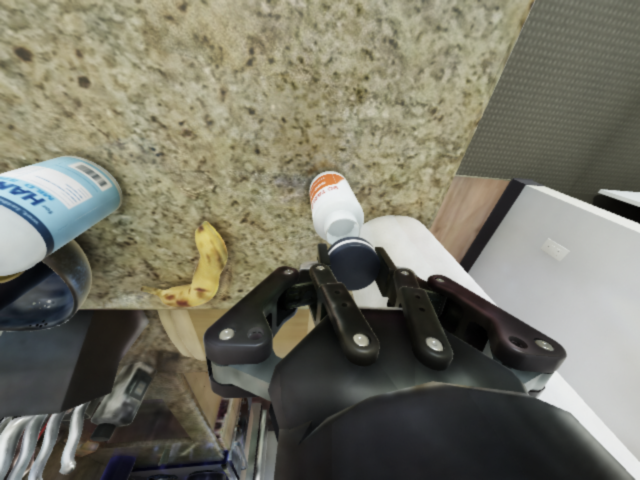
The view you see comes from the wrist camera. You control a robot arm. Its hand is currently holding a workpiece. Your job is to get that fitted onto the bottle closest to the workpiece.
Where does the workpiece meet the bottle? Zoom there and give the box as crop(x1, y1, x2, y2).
crop(290, 210, 400, 320)
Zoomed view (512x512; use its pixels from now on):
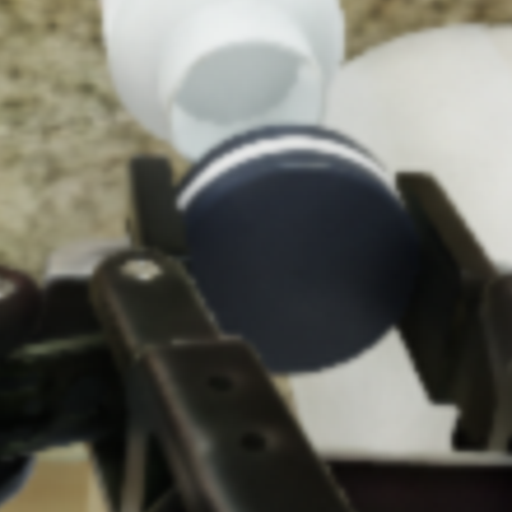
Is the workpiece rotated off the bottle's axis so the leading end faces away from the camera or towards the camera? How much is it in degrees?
away, 10 deg
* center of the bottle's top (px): (246, 110)
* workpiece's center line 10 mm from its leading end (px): (290, 262)
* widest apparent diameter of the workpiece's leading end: 239 px
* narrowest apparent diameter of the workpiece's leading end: 202 px
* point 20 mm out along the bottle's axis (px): (266, 172)
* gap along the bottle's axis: 33.2 mm
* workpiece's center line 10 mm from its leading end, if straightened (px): (294, 270)
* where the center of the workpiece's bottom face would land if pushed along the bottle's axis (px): (246, 120)
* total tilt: 10 deg
